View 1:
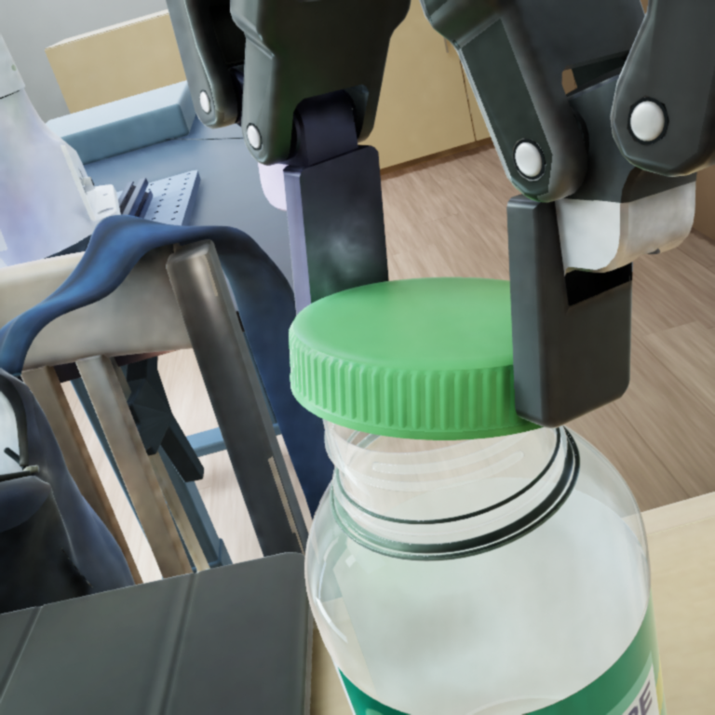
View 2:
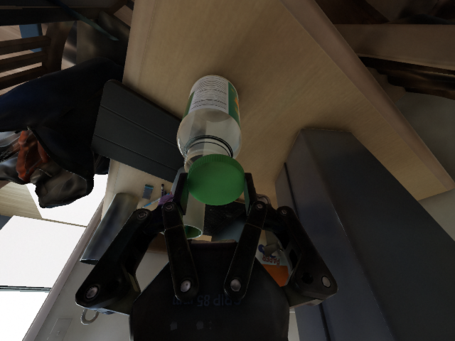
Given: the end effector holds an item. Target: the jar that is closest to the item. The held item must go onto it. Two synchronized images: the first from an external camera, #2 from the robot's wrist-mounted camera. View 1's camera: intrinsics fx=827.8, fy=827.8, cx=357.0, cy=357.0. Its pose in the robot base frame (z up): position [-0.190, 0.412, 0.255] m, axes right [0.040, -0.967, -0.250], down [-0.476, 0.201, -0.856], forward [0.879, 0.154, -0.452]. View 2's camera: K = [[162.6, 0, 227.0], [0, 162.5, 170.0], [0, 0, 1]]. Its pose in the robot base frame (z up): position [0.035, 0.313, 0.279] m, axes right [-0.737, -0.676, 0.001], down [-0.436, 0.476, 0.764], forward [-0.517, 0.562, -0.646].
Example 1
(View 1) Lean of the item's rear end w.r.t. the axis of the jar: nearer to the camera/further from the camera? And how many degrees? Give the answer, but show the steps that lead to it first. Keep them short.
If it were straight, the item would be seen about 61° from end-on
It's seen about 69° from end-on
Its rear end leans 69 - 61 = 8° further from the camera, so its leading end points nearer to the camera
Answer: Further, 8°
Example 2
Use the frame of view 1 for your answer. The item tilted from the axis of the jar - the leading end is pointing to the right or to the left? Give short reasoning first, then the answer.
Leading end at [442, 373]
10 mm back along its center line: [442, 324]
If it were straight, that would be at [432, 328]
The difference has a component of 11.1 px to the right
At about 5.28 px/mm, that's 11.1 / 5.28 = 2.1 mm
Its rear end leans asin(2.1 / 10) = 12° that way, so its leading end points to the left
Answer: Left
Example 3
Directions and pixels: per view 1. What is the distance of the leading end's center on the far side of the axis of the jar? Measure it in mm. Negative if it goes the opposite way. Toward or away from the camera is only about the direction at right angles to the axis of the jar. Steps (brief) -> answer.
View 1: leading end at [442, 373], jar at [429, 387]
View 2: leading end at [216, 178], jar at [206, 169]
Let g be the gap along the axis, d the offset away from view 1's camera, and s the offset to the right in view 1
s ≈ 3.2 mm
In view 1 it looks 2.1 mm out along the axis: 0.86 g + 0.5 d - 0.01 s = 2.1
In view 2 it looks 10.9 mm across the axis (right is positive): -0.88 d + 0.48 s = 10.9
Solving: g = 8.7 mm, d = -10.6 mm
Answer: -10.6
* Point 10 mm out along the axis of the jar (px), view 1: [419, 346]
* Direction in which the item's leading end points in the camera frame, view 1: [0.04, 0.94, 0.34]
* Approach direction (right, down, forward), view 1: [0.25, 0.86, 0.45]
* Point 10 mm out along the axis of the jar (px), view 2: [206, 177]
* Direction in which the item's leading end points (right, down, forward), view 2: [-0.03, -0.58, 0.81]
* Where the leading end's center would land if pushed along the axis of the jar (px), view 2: [216, 172]
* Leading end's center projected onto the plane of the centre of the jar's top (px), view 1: [451, 410]
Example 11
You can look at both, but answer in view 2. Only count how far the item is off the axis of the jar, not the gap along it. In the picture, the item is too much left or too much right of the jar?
Too much right
